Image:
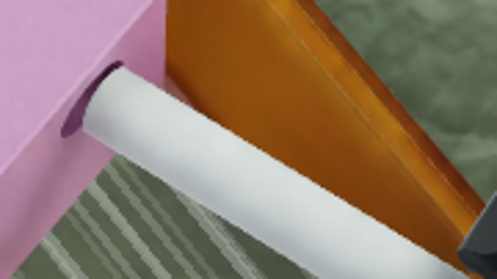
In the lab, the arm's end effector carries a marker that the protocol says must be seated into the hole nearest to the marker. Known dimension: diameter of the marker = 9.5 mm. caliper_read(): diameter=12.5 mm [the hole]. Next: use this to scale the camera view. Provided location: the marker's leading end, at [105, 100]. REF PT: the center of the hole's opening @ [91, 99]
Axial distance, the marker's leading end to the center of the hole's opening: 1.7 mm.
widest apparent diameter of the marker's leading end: 75 px
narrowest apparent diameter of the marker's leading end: 24 px
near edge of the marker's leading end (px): [94, 92]
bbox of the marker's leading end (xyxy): [82, 67, 127, 132]
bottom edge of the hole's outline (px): [61, 138]
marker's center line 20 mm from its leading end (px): [234, 179]
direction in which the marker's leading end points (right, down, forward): [-0.81, -0.48, 0.33]
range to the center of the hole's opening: 34.1 cm
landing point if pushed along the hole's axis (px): [94, 91]
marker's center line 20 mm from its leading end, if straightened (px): [228, 196]
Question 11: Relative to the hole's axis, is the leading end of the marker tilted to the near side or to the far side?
far side
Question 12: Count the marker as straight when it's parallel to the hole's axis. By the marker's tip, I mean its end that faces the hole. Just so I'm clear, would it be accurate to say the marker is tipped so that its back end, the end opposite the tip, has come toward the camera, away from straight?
Yes
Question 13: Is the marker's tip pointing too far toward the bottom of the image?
Yes
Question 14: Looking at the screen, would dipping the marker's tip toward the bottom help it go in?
No
